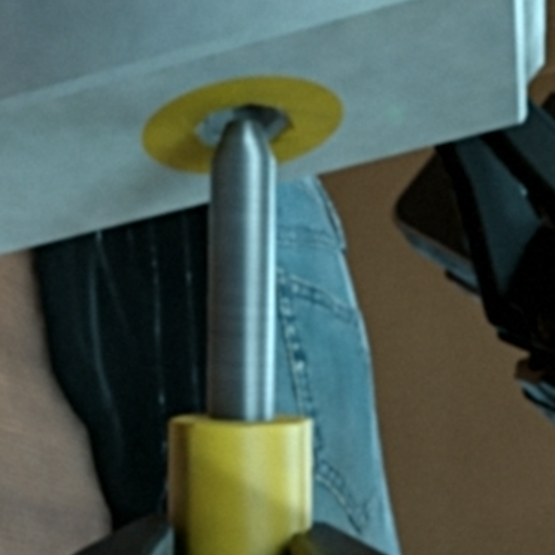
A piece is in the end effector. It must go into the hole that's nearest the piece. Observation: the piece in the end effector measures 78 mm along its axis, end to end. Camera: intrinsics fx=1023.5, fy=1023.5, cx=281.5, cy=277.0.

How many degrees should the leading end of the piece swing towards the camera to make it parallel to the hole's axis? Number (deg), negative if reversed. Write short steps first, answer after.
If it were straight, the piece would be seen about 63° from end-on
It's seen about 79° from end-on
Its tail end leans 79 - 63 = 16° further from the camera, so its leading end points nearer to the camera
Answer: -16

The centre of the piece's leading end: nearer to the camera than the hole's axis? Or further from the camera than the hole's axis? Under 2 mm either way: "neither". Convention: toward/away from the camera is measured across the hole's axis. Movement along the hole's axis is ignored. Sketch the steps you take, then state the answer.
Leading end at (242, 121), hole at (243, 128)
Gap along the axis ≈ 1.3 mm
Pushed straight in, it lands at (241, 111)
Its miss has a component of 16.8 px nearer to the camera
Scale that way ≈ 3.65 px/mm
Offset = 16.8 / 3.65 = 4.6 mm
Answer: nearer

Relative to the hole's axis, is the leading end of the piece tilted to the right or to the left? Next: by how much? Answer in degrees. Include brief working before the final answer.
Leading end at (242, 121)
50 mm back along its center line: (240, 534)
If it were straight, that would be at (314, 535)
The difference has a component of 77.2 px to the left
At about 8.78 px/mm, that's 77.2 / 8.78 = 8.8 mm
Its tail end leans asin(8.8 / 50) = 10° that way, so its leading end points to the right
Answer: 10 degrees right
